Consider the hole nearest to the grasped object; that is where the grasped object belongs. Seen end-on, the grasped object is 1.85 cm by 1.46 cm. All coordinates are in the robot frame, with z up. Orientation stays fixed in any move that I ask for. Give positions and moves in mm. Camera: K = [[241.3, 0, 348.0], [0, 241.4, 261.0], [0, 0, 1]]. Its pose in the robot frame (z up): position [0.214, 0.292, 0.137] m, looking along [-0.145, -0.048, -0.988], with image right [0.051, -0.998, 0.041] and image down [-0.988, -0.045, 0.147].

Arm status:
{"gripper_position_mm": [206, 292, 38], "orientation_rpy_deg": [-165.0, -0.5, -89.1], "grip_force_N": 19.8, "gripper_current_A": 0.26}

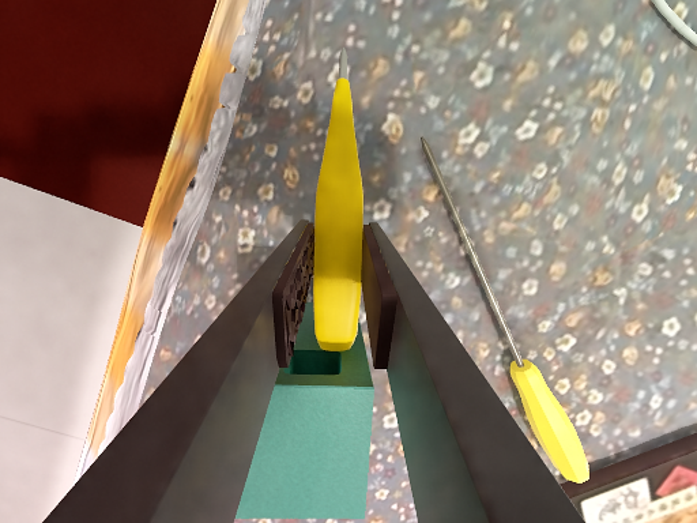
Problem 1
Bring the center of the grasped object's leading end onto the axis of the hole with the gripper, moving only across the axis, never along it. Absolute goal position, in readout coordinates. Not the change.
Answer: [206, 300, 47]

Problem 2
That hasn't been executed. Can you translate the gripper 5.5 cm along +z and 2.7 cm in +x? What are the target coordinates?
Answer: [233, 292, 93]
